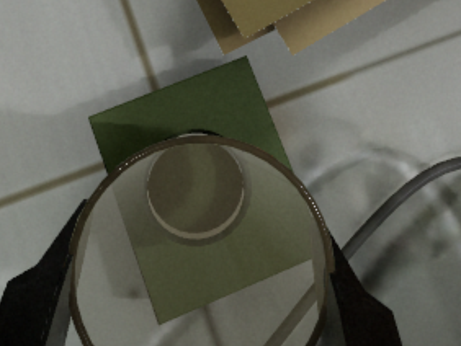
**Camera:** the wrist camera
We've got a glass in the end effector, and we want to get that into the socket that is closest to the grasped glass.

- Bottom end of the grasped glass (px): (195, 183)
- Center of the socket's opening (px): (196, 186)
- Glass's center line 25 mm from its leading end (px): (196, 199)
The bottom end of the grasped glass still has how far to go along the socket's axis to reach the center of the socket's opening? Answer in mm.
Hard to tell when looking along the axis: about 0 to 13 mm. A look from the side would help.
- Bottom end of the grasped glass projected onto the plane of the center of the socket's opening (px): (195, 181)
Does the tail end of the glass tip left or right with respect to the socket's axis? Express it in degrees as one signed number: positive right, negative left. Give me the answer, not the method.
+0.1
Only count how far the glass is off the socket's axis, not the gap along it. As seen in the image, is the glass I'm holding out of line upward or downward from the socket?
upward
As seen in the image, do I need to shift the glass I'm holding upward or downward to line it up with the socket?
downward
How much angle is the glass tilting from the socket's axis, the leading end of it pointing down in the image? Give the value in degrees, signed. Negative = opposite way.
-6.4
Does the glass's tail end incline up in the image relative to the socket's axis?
No
